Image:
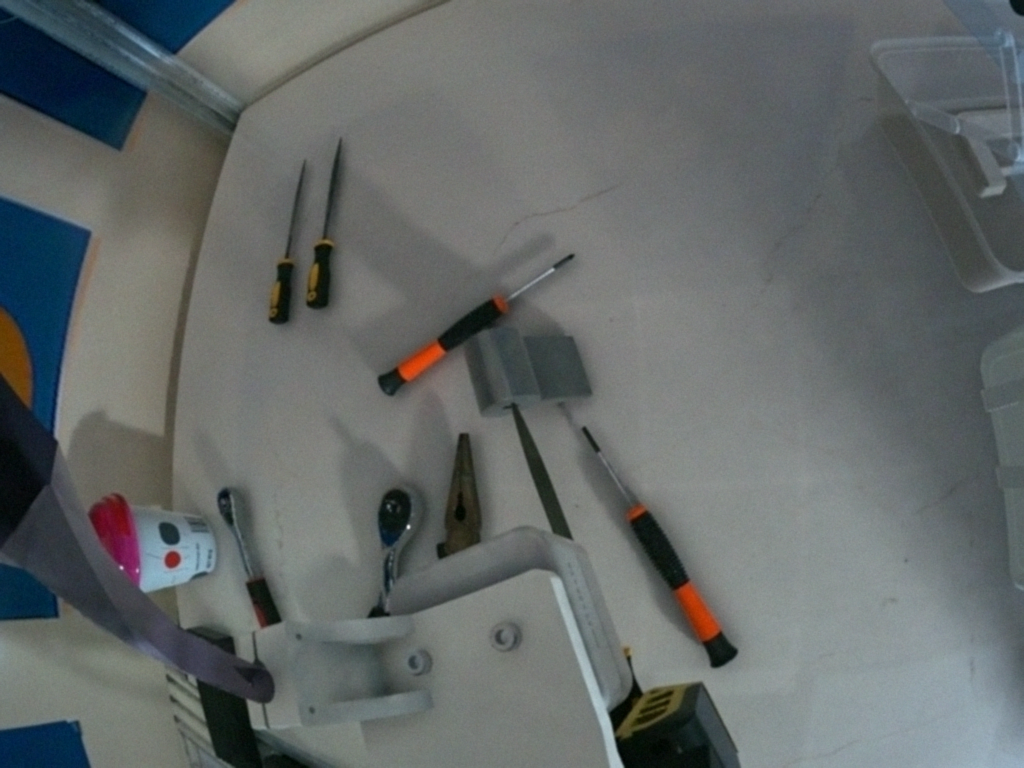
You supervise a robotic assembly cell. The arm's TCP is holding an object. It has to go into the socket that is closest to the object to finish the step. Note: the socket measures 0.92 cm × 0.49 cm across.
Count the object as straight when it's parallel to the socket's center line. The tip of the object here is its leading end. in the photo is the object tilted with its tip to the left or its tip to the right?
left

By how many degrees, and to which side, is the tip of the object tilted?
4° to the left

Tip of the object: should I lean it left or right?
Right.

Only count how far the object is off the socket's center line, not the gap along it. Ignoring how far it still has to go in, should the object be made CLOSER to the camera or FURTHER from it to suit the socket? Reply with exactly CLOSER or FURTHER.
FURTHER

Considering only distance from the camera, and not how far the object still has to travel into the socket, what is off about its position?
It is too close to the camera

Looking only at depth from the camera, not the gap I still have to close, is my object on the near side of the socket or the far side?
It's on the near side.

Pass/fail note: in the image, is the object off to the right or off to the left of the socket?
Off to the right

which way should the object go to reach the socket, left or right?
left

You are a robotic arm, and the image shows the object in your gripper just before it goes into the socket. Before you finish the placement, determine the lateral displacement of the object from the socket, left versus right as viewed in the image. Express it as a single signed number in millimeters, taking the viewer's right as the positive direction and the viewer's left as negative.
+1.3 mm

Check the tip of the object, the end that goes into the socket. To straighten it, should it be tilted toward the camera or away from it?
Toward the camera
